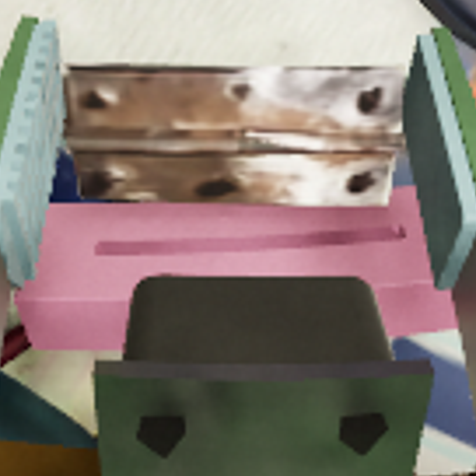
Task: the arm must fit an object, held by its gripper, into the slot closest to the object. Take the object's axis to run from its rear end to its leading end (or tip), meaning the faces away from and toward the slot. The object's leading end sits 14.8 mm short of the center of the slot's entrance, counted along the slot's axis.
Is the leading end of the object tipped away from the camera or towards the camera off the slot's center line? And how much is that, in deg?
away, 1°

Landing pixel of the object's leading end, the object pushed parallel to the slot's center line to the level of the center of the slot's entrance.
(239, 246)

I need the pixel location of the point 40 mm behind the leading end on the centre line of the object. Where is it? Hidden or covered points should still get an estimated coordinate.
(244, 64)

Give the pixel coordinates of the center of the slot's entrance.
(249, 243)

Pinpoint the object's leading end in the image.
(235, 203)

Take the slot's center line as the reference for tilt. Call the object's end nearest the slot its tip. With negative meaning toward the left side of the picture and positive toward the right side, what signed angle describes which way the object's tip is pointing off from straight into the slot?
-6°

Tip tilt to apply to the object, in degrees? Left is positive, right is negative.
-6°

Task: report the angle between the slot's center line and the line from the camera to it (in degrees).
42°
